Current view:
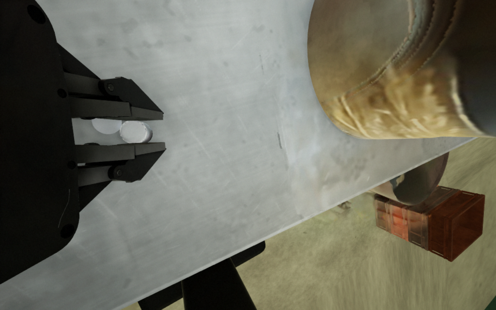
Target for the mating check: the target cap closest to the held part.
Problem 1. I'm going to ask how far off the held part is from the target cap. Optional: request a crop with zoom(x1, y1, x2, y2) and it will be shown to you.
zoom(100, 90, 200, 190)
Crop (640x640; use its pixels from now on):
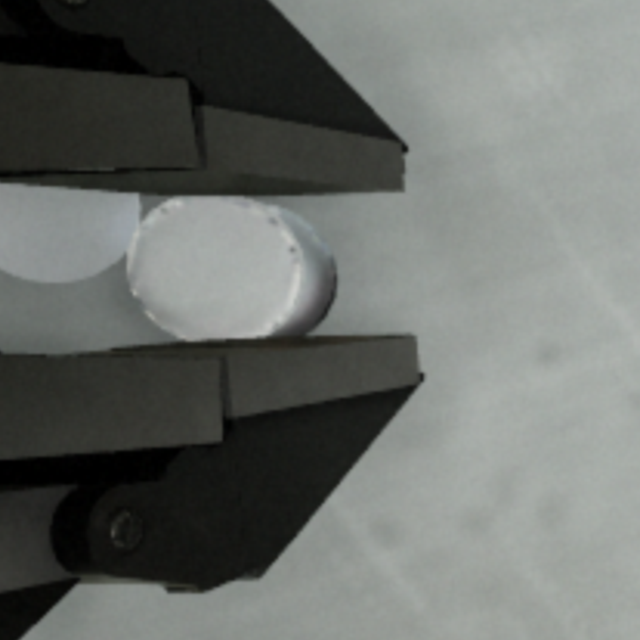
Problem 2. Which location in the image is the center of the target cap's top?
(256, 276)
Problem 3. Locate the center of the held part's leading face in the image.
(219, 269)
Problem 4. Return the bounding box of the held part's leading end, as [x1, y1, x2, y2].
[129, 191, 305, 345]
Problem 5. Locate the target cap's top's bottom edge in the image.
(261, 349)
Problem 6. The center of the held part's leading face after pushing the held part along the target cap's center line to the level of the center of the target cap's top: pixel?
(225, 267)
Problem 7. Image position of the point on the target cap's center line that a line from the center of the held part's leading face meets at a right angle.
(250, 277)
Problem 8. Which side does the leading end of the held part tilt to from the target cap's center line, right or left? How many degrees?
Unclear from this view: probably between 25 degrees left and 6 degrees right. A closer look or another angle would help.
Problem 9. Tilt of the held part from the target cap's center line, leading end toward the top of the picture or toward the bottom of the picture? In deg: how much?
Unclear from this view: somewhere between 5 degrees up and 29 degrees down. A closer look or another angle would help.
